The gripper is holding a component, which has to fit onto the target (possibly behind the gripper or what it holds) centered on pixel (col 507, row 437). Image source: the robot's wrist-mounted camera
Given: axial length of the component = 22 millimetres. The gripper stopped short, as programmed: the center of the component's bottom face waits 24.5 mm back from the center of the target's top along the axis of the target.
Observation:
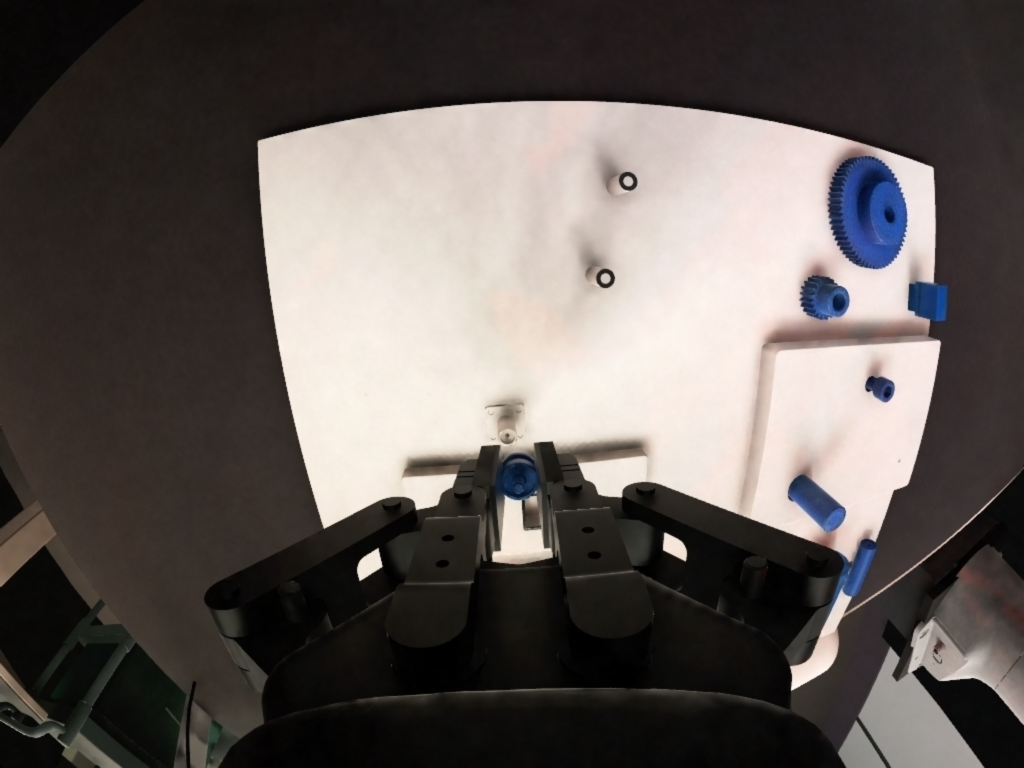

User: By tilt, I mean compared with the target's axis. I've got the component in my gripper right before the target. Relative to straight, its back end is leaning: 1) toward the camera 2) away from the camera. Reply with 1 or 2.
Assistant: 1

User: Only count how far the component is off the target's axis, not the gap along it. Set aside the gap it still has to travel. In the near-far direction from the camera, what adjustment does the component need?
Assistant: Move it nearer the camera.

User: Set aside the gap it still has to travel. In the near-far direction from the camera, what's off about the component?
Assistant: It's too far from the camera.
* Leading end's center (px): [519, 469]
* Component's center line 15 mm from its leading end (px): [519, 481]
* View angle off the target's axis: 25 deg
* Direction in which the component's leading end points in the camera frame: [0.01, -0.08, 1.00]
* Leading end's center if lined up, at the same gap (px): [511, 465]
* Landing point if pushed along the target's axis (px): [514, 442]
